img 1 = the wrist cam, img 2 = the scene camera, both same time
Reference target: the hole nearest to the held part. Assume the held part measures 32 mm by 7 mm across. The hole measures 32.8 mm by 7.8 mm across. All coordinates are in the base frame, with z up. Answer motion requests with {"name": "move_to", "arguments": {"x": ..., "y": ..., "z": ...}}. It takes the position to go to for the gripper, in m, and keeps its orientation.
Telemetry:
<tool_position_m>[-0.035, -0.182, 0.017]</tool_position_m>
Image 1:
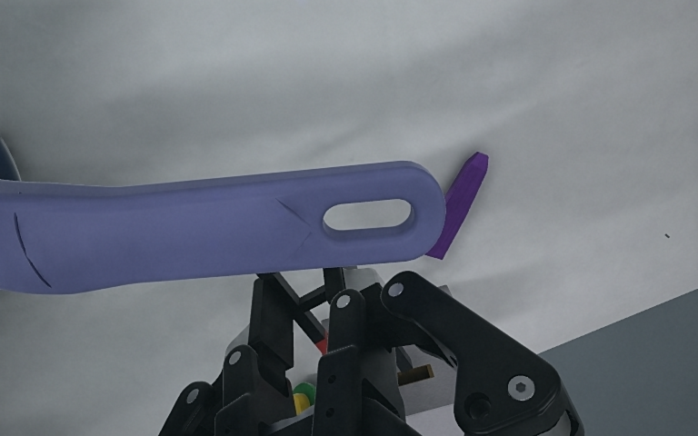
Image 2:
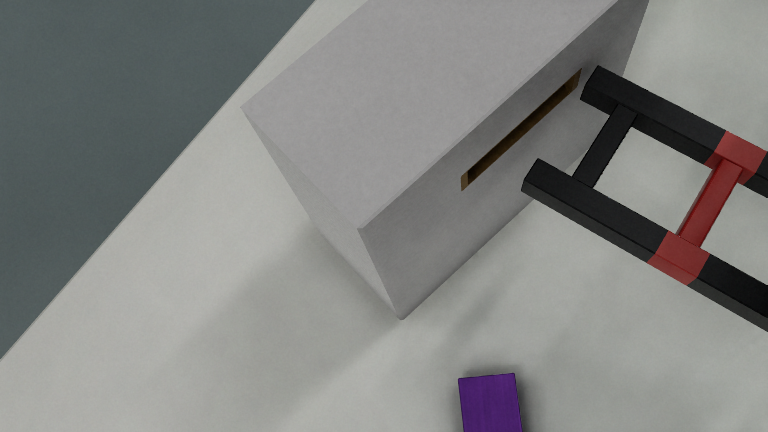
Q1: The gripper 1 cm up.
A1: {"name": "move_to", "arguments": {"x": -0.035, "y": -0.182, "z": 0.027}}
